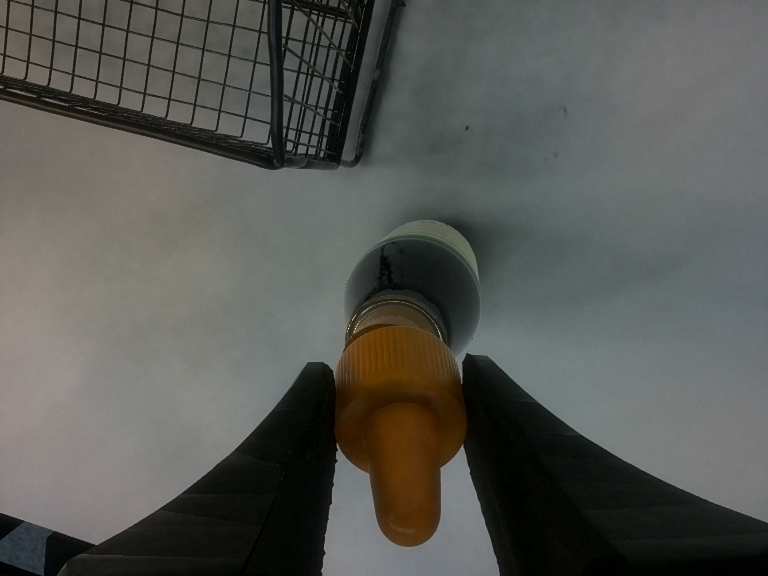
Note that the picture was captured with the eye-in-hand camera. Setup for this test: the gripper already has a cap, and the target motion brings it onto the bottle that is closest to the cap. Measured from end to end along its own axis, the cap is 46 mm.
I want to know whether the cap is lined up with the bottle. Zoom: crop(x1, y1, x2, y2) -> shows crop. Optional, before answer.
crop(220, 206, 590, 576)
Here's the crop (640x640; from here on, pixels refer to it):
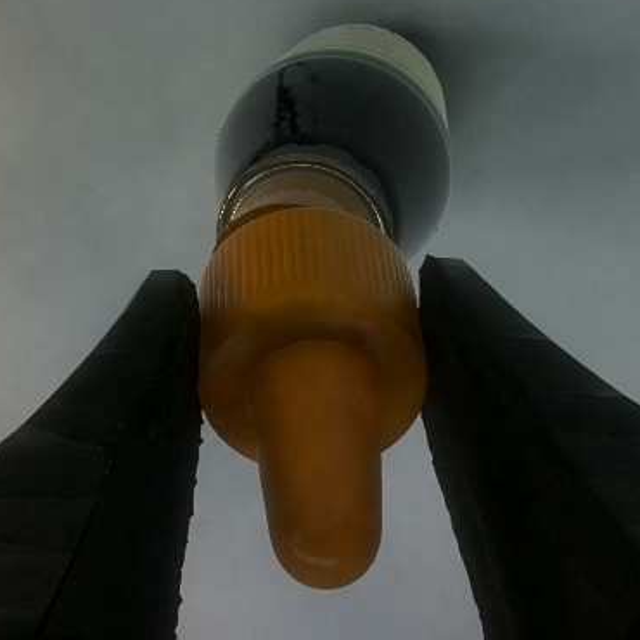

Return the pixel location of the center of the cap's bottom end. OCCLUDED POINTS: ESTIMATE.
(305, 297)

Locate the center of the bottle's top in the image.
(287, 280)

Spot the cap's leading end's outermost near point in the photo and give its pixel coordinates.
(343, 209)

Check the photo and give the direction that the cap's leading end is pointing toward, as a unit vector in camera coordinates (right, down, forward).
[-0.03, -0.43, 0.90]

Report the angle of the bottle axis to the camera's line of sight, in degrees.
23

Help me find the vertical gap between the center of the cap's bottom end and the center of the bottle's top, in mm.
7.7

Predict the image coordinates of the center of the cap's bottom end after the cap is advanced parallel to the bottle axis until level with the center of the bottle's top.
(312, 278)

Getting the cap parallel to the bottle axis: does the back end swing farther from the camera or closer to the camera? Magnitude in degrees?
9° closer

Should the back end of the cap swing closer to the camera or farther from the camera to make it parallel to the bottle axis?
Closer

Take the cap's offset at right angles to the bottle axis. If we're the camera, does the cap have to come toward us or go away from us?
away from us

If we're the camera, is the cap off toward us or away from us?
toward us

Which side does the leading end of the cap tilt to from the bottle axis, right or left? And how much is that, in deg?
14° left

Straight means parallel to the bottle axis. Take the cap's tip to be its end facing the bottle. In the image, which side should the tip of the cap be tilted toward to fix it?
Right
